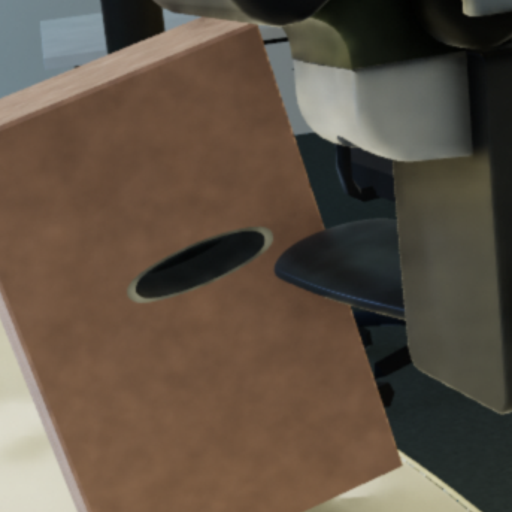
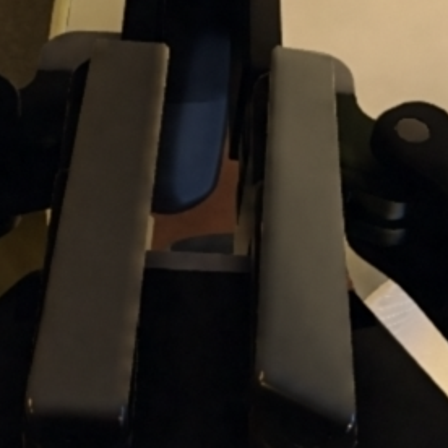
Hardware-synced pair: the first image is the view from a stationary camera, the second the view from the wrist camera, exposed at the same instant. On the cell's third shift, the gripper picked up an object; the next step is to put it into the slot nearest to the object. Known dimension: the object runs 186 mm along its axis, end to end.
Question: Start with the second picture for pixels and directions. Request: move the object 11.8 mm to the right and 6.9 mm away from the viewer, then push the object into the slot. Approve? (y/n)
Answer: No. Tilt the object's rear end 5.4 deg away from the viewer, pivoting on its leading end. Then make that move, and push it straight in.

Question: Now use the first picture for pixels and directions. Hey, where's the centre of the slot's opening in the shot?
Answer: [200, 264]

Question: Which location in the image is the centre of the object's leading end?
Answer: [311, 241]

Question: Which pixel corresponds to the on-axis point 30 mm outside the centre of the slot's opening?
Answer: [264, 311]

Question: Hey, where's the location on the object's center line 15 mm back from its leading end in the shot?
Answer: [353, 254]

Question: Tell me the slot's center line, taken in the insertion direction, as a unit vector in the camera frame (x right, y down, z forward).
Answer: [-0.25, -0.21, 0.95]

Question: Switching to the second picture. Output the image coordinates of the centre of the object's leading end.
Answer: [172, 211]

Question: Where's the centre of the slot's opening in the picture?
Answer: [216, 245]

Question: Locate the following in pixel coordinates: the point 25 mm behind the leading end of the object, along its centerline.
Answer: [181, 142]

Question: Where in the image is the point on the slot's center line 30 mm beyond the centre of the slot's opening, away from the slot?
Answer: [235, 162]

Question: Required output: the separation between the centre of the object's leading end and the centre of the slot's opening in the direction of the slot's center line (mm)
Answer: 17.4

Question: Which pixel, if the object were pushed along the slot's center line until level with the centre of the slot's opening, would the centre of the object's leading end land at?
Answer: [163, 258]

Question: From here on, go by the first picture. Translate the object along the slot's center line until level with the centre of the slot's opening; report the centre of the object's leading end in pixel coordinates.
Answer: [271, 219]

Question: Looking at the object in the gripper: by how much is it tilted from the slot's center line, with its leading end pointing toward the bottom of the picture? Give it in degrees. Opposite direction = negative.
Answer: 5.4

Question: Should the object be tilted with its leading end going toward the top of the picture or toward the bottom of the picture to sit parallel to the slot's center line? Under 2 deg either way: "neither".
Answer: Up

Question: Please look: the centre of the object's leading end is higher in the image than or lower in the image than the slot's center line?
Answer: Higher

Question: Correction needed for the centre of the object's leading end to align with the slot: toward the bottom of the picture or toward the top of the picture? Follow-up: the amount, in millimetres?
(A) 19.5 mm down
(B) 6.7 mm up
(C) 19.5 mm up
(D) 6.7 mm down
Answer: D
